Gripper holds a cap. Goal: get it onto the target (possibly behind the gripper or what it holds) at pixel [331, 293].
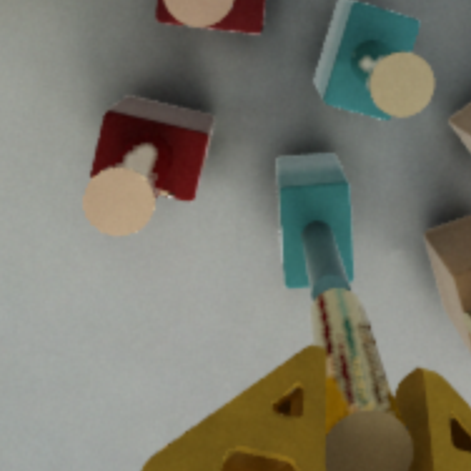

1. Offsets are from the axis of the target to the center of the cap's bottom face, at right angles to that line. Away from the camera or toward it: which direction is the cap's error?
Away from the camera.
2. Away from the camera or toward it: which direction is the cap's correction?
Toward the camera.
